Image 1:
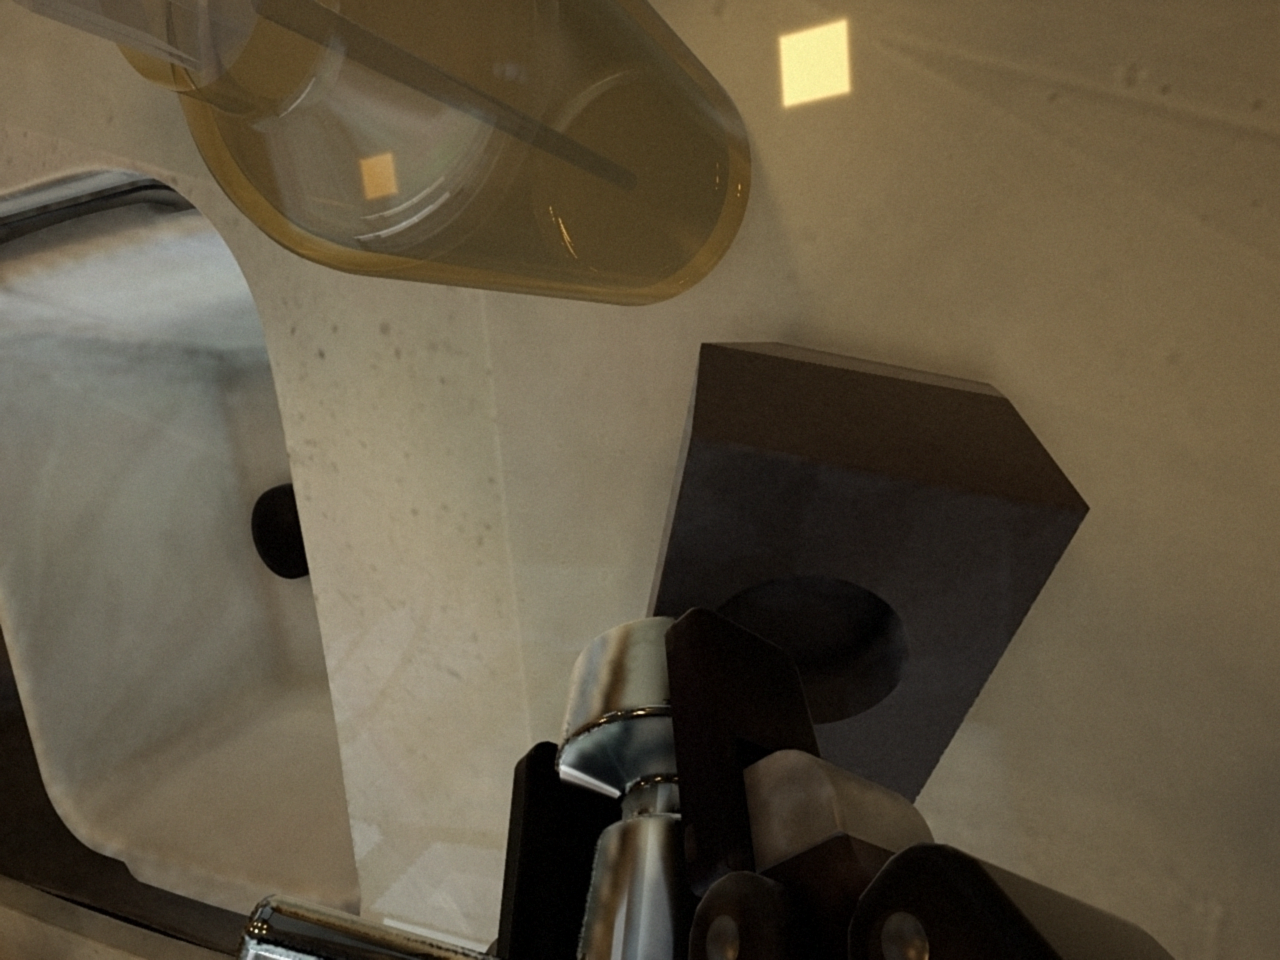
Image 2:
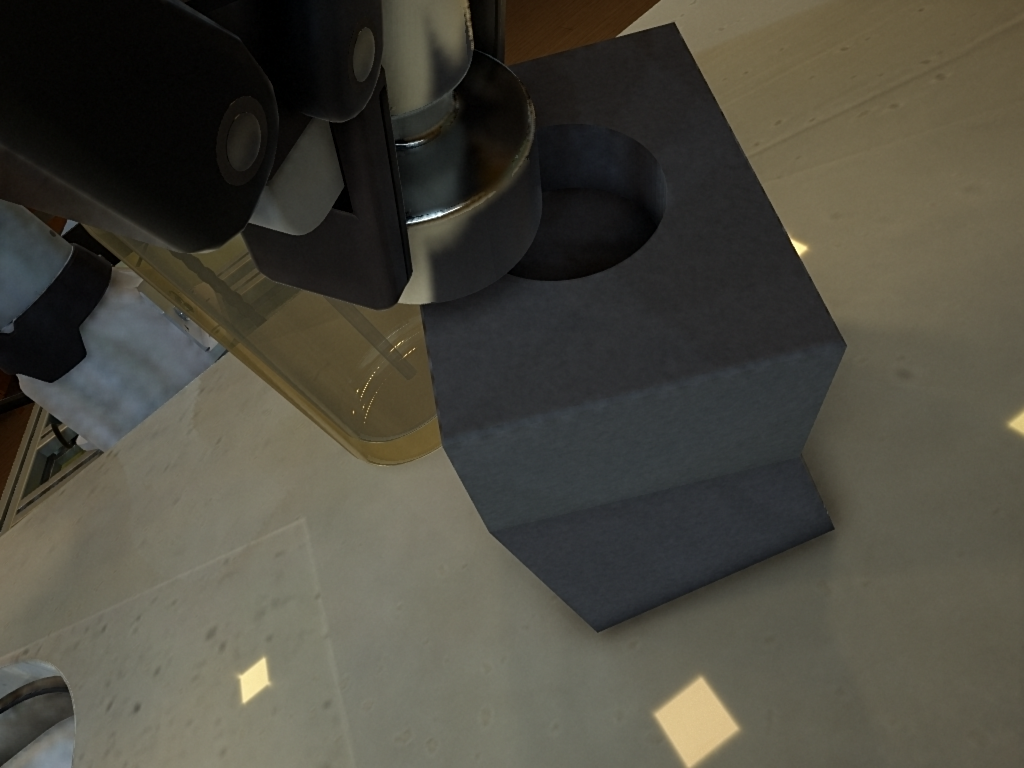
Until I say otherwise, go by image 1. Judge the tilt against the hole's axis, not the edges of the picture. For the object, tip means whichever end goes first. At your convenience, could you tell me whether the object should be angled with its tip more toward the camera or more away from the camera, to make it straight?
Away
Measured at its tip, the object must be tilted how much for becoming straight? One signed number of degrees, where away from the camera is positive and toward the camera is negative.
+4°
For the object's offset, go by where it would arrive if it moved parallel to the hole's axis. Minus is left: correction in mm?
22 mm
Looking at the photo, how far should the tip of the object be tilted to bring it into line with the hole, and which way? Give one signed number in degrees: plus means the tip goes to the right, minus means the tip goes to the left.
2°
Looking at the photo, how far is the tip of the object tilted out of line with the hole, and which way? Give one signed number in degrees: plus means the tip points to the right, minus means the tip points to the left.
-2°
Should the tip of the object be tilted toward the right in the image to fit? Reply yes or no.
yes
